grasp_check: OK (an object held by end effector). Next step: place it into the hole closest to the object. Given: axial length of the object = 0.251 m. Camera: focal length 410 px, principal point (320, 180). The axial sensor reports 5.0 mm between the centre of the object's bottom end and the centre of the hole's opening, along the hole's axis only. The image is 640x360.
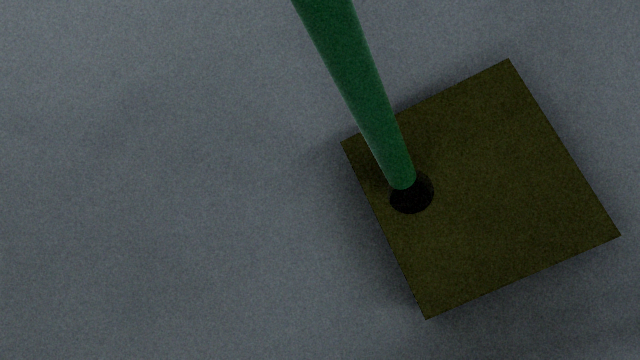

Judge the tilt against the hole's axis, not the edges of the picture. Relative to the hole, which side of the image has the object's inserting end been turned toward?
Right

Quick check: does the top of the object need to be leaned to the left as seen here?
No.

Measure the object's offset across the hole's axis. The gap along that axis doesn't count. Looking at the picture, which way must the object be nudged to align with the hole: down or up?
Down

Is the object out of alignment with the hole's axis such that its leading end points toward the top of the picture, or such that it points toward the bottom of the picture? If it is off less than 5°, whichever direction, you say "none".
Down

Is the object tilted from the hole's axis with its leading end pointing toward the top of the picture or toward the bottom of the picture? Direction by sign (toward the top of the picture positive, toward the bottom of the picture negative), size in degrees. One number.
-13

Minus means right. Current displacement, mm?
2.1 mm

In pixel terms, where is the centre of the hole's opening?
(410, 191)

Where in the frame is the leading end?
(401, 176)

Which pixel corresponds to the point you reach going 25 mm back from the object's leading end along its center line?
(383, 132)

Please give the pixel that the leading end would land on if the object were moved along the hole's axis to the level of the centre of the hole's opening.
(402, 180)
